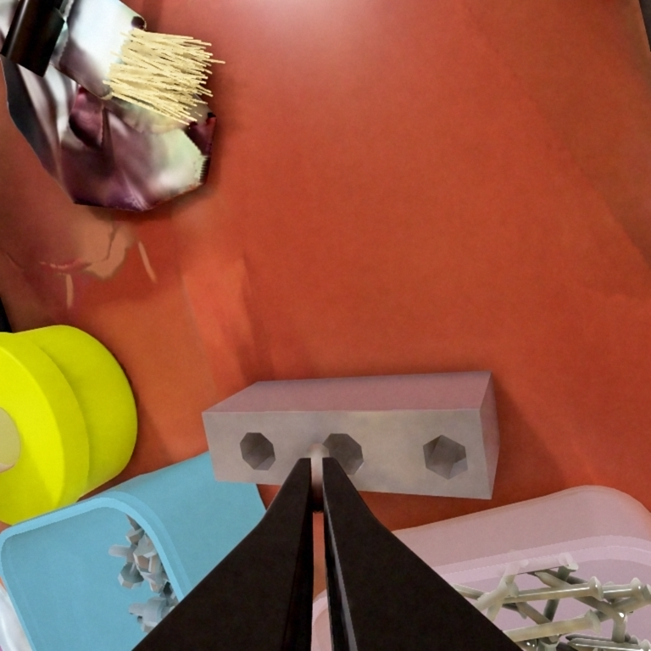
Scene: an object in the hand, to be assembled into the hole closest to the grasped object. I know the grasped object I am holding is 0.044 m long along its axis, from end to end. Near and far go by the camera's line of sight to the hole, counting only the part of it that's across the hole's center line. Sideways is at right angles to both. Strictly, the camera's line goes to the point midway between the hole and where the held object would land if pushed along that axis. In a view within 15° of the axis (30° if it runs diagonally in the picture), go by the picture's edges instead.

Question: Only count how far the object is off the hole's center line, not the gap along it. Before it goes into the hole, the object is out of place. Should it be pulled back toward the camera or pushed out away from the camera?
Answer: Pulled back
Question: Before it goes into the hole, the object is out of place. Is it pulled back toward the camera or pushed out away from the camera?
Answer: Pushed out
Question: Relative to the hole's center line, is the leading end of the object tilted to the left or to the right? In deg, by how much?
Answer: 11° left
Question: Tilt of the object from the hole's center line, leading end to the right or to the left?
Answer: left
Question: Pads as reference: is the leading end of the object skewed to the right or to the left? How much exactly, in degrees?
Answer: 0°
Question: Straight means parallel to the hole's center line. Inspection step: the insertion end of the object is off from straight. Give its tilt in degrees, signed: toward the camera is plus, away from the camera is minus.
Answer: -26°
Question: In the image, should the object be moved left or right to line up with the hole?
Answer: Right
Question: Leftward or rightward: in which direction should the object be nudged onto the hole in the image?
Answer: Rightward
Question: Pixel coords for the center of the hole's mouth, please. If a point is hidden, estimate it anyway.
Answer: (342, 454)
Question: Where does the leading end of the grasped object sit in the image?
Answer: (317, 455)
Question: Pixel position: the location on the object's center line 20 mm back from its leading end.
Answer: (317, 475)
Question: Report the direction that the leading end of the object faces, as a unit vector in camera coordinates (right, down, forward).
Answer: [-0.02, 0.02, 1.00]
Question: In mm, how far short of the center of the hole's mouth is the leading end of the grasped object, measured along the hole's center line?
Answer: 3 mm
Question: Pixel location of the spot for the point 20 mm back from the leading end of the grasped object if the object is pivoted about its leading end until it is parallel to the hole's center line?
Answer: (285, 487)
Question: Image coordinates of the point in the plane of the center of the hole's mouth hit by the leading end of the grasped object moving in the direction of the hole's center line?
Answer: (320, 451)
